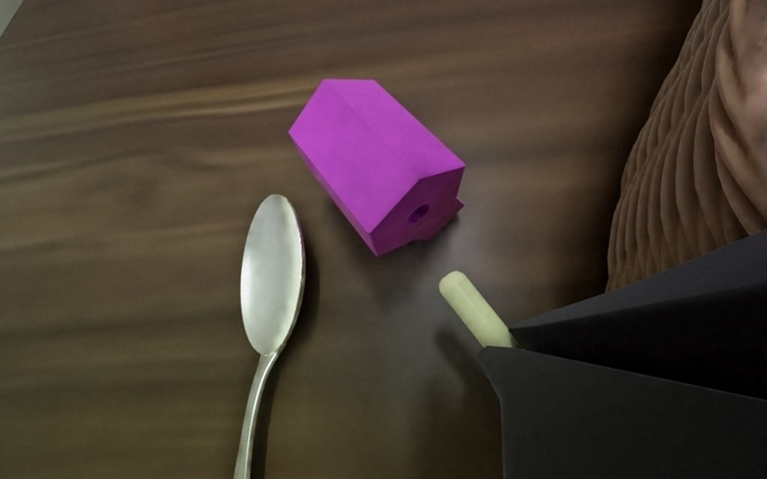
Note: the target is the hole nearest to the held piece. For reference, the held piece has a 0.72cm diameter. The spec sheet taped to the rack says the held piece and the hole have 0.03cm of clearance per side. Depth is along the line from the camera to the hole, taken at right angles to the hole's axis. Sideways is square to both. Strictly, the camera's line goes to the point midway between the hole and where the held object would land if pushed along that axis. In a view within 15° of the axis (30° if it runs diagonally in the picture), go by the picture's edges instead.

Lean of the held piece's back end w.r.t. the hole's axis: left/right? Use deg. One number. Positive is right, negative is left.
-2
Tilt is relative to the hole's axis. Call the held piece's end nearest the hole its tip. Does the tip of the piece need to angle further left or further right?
Further left
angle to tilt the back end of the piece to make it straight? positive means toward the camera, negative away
+5°
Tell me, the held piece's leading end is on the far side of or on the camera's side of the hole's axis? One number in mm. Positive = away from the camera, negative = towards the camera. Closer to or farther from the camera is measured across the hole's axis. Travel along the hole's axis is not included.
-3.1
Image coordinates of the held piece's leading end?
[446, 276]
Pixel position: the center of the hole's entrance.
[418, 214]
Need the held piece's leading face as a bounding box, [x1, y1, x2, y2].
[435, 267, 456, 284]
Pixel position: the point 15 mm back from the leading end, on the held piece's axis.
[487, 327]
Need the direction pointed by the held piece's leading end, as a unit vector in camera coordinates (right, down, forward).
[-0.58, -0.77, 0.27]
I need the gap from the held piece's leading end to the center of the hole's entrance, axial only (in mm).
18.2 mm
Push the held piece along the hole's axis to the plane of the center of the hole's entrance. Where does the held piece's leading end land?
[401, 224]
